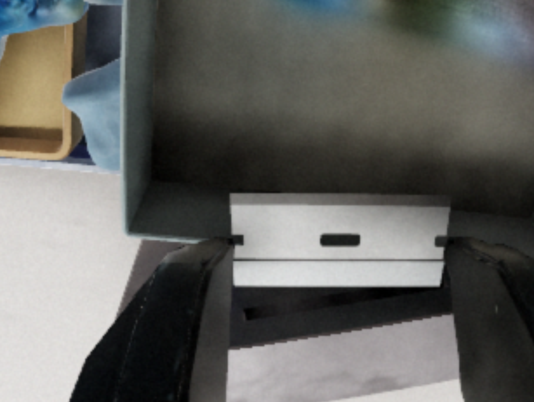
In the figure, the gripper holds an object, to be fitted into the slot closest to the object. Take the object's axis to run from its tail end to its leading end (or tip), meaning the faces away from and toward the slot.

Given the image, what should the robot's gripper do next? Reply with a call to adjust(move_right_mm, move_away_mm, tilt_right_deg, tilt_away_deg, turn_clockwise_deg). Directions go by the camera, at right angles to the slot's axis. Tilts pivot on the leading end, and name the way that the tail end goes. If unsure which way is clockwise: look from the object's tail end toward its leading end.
adjust(1.0, 5.3, -9, 1, -3)

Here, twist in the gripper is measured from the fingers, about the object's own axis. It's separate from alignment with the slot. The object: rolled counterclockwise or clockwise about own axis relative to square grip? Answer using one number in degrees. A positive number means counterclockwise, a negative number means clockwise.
0

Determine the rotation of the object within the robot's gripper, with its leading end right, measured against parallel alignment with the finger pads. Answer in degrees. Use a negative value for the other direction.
1

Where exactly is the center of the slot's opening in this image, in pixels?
(344, 298)

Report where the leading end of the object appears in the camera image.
(337, 286)

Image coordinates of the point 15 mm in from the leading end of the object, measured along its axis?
(341, 216)

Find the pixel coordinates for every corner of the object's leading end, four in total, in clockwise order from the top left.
(234, 283), (438, 284), (439, 287), (234, 287)

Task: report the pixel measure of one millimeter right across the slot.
4.9

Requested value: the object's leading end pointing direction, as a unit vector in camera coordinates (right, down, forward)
[-0.01, 0.84, 0.55]

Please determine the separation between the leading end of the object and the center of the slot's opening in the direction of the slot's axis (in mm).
7 mm

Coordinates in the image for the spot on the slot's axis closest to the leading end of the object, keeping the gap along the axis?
(340, 269)

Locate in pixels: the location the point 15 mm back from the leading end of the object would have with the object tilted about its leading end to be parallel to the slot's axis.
(327, 216)

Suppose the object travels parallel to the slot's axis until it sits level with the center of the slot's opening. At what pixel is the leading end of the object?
(342, 315)
